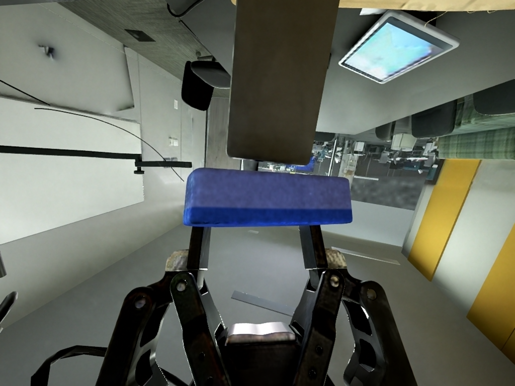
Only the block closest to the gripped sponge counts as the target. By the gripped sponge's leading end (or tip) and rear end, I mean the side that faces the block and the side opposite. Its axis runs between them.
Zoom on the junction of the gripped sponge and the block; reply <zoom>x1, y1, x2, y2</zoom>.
<zoom>110, 110, 370, 370</zoom>
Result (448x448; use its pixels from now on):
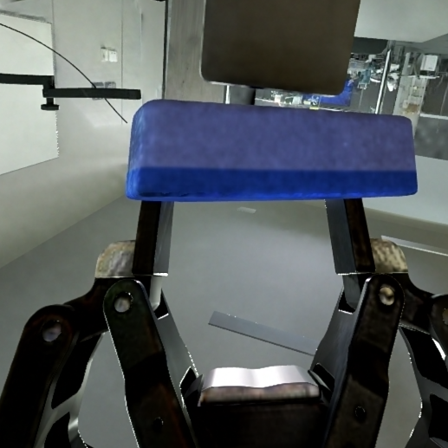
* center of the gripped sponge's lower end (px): (254, 149)
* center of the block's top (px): (267, 88)
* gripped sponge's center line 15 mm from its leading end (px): (254, 186)
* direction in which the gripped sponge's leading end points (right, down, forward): [0.00, -0.98, 0.21]
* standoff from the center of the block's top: 25 mm
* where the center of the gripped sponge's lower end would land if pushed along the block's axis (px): (261, 87)
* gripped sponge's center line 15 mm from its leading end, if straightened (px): (250, 183)
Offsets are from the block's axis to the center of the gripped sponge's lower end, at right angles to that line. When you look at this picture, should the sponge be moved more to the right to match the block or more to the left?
right
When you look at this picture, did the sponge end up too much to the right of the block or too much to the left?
left
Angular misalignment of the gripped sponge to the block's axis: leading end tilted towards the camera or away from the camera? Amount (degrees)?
26° away
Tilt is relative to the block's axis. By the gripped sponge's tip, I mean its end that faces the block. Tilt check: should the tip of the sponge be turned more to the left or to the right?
right
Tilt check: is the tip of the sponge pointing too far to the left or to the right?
left
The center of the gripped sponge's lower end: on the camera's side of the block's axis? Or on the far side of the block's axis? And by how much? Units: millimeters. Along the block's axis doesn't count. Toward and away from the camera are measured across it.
Unclear from this view: probably between 16 mm to the camera's side and 10 mm to the far side. A closer look or another angle would help.
